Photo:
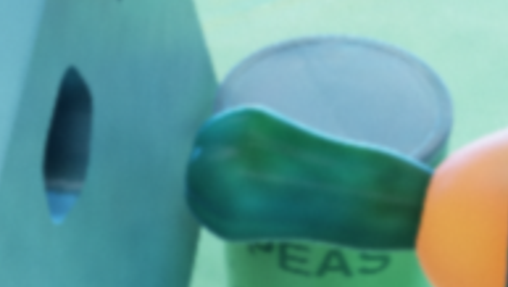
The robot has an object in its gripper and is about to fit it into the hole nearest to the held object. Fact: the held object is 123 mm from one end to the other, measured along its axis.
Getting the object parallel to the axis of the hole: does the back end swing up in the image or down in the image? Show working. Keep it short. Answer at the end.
Leading end at (191, 163)
30 mm back along its center line: (424, 208)
If it were straight, that would be at (427, 192)
The difference has a component of 16.6 px down in the image
At about 8.06 px/mm, that's 16.6 / 8.06 = 2.1 mm
Its back end leans asin(2.1 / 30) = 4° that way, so its leading end points up in the image
Answer: Up

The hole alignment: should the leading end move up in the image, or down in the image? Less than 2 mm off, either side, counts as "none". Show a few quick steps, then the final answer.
Leading end at (191, 163), hole at (69, 143)
Gap along the axis ≈ 16.9 mm
Pushed straight in, it lands at (67, 148)
Its miss has a component of 5.2 px down in the image
Scale that way ≈ 7.57 px/mm
Offset = 5.2 / 7.57 = 0.7 mm
Answer: none
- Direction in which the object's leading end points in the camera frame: [-0.96, -0.18, 0.22]
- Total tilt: 4°
